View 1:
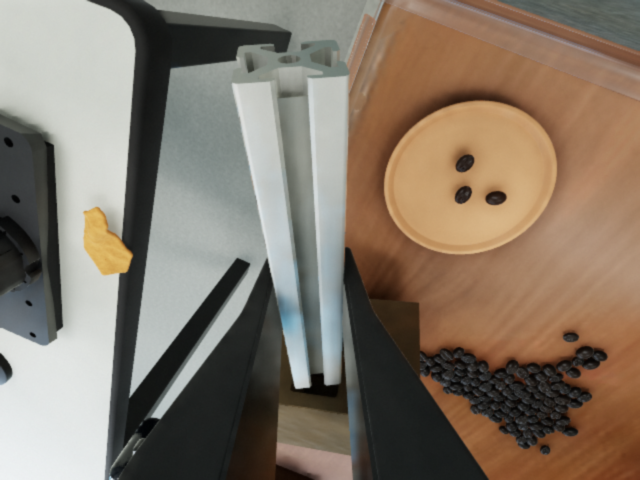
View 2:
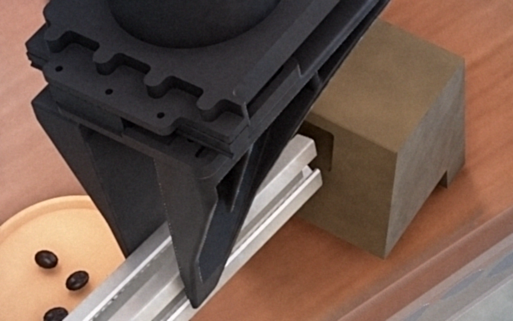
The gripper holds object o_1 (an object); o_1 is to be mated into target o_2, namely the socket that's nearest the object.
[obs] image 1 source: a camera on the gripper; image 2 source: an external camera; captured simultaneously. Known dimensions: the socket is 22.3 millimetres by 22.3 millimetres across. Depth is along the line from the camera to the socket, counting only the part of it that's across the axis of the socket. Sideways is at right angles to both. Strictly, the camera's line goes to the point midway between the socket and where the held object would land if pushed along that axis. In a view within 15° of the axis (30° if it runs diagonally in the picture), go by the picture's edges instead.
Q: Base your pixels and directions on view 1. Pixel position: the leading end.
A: (315, 363)
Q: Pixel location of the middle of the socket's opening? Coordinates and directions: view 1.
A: (317, 371)
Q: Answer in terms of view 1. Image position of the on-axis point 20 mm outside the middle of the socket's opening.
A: (312, 348)
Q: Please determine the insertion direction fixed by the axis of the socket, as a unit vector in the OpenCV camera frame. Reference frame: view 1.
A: [0.11, 0.76, 0.64]
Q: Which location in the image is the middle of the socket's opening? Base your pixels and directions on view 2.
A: (305, 140)
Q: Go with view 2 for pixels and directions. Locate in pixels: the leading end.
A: (294, 154)
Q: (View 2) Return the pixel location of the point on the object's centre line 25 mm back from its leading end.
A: (251, 197)
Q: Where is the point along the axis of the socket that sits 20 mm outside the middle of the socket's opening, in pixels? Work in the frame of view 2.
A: (276, 179)
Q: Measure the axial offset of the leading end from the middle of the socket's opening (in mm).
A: 7.5
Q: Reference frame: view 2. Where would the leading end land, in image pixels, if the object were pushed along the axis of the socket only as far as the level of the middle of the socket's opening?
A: (305, 140)
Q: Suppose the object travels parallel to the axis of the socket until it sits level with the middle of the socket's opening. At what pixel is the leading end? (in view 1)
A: (317, 372)
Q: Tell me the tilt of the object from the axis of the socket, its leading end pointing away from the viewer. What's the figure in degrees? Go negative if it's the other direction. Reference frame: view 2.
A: 2.2
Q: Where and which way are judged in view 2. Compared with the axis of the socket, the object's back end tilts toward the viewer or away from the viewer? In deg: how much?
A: 2.2° toward
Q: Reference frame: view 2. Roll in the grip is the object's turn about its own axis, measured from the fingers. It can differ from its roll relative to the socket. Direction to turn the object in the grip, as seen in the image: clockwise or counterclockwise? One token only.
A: clockwise
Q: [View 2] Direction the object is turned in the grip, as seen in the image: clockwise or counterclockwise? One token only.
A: counterclockwise
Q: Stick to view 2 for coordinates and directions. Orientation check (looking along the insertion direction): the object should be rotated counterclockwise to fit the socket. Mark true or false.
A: False
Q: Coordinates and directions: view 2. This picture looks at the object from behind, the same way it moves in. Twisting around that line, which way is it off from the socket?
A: Counterclockwise.
